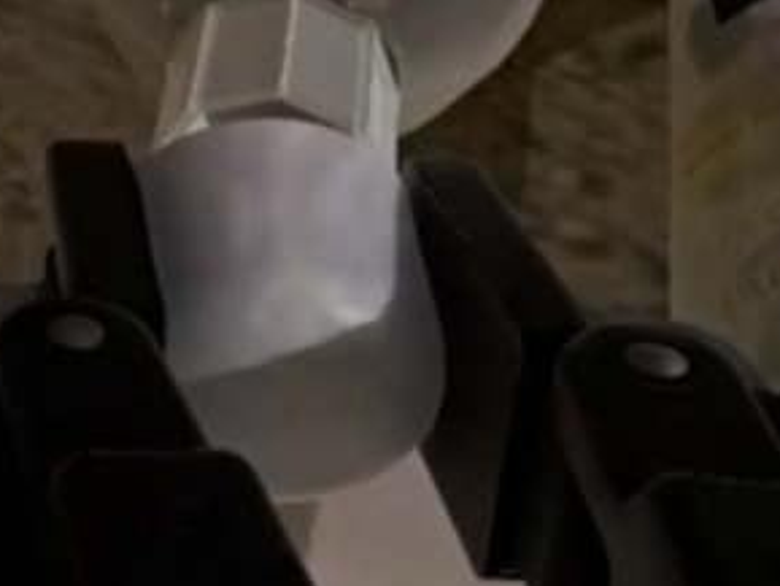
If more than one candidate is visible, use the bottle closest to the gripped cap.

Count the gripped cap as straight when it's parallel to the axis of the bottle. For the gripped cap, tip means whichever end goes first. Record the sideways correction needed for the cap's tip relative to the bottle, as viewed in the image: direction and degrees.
Right, 12.1°

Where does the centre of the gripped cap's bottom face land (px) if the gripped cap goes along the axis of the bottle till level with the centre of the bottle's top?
(262, 188)

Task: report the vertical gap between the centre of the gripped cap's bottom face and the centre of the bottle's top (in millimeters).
6.5

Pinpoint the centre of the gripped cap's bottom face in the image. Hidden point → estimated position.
(256, 231)

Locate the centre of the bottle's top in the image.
(268, 185)

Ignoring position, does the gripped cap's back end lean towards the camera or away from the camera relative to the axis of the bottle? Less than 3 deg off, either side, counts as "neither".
away

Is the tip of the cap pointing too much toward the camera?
Yes
